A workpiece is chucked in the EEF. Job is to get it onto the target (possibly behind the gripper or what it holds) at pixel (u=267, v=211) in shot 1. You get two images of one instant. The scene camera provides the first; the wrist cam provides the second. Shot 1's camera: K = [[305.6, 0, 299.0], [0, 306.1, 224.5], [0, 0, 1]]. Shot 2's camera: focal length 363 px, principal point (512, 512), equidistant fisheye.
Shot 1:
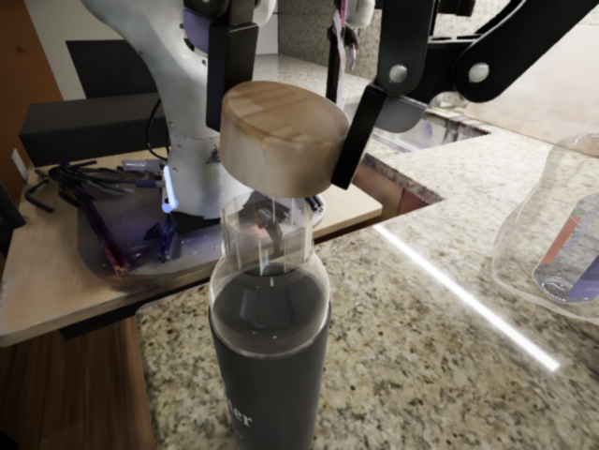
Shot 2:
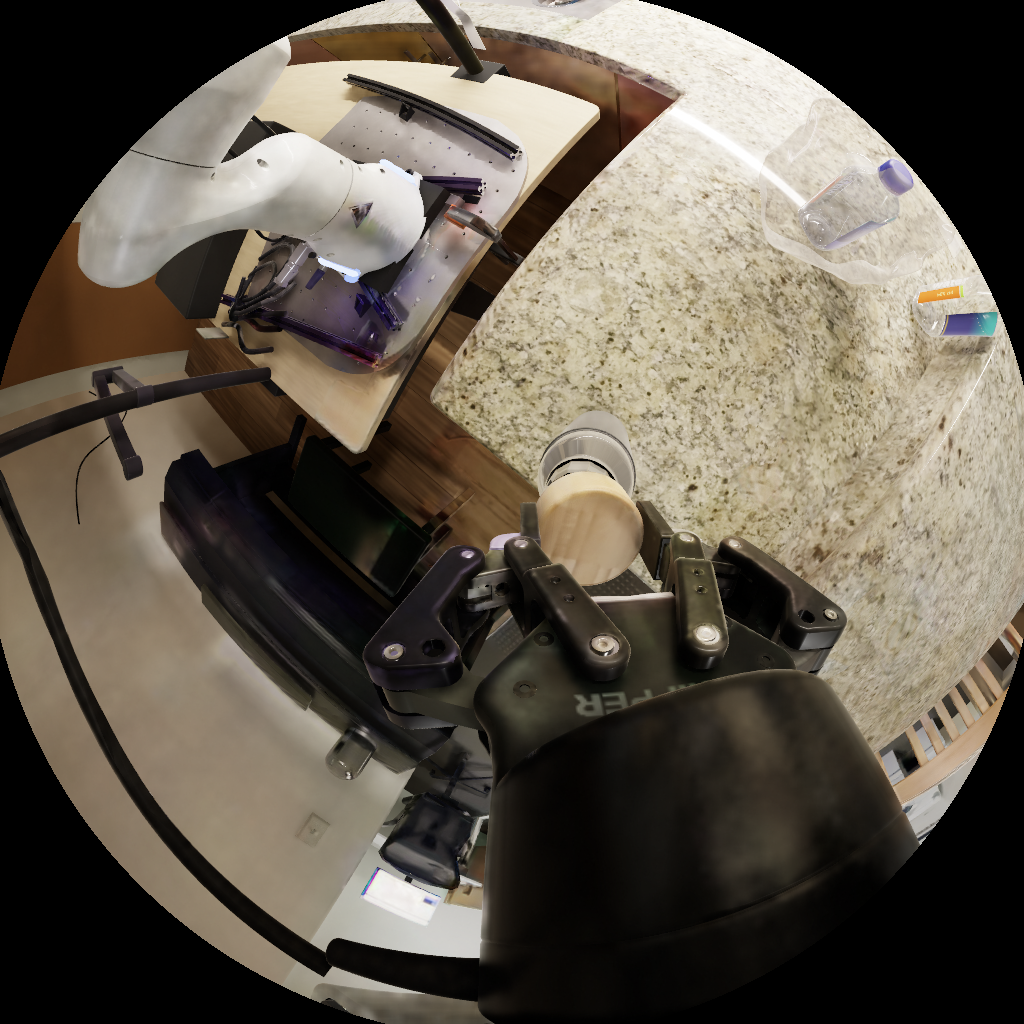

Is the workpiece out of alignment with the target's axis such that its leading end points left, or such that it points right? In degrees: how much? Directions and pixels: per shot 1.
11° left
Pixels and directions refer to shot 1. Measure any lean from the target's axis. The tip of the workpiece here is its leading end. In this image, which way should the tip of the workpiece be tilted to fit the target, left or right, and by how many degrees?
Right, 11 degrees
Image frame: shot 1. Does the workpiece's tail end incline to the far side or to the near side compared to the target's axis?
near side
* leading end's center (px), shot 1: (279, 160)
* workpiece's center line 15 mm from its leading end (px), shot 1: (286, 128)
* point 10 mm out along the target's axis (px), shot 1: (266, 192)
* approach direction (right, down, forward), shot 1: [-0.03, 0.81, 0.58]
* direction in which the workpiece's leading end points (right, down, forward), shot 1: [-0.24, 0.69, 0.68]
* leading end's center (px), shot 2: (582, 518)
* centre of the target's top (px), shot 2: (577, 505)
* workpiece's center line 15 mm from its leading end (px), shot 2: (588, 532)
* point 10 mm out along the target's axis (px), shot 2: (575, 511)
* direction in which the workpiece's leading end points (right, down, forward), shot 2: [0.02, -0.41, 0.91]
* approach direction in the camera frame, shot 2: [0.27, -0.35, 0.90]
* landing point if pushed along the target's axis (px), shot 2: (587, 502)
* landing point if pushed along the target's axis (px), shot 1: (279, 211)
